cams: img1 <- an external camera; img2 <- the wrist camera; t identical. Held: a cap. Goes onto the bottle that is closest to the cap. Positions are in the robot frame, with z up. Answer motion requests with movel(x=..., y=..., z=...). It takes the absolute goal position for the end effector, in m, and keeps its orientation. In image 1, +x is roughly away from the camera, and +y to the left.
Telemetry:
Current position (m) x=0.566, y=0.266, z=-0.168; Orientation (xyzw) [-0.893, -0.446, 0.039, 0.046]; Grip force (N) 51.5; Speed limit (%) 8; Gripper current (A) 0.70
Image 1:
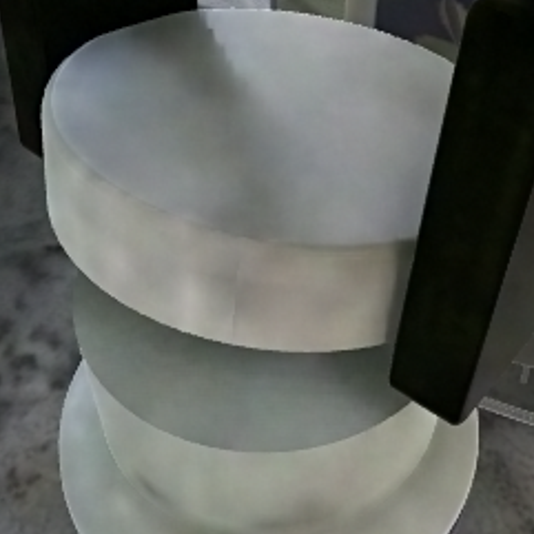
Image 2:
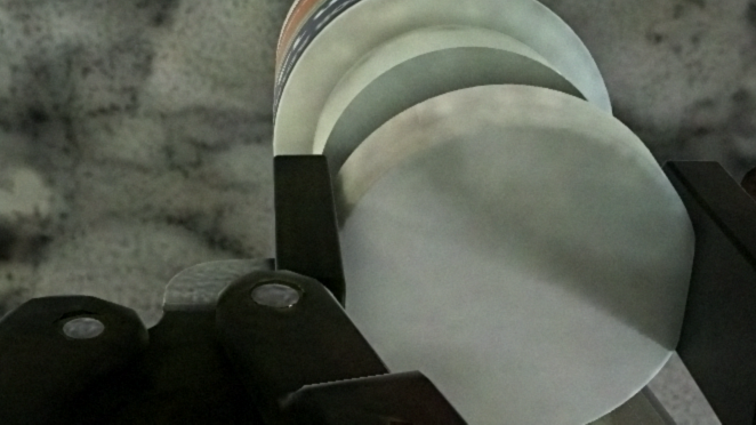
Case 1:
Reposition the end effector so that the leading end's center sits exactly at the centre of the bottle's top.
movel(x=0.560, y=0.267, z=-0.175)
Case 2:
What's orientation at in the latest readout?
[-0.893, -0.446, 0.039, 0.046]
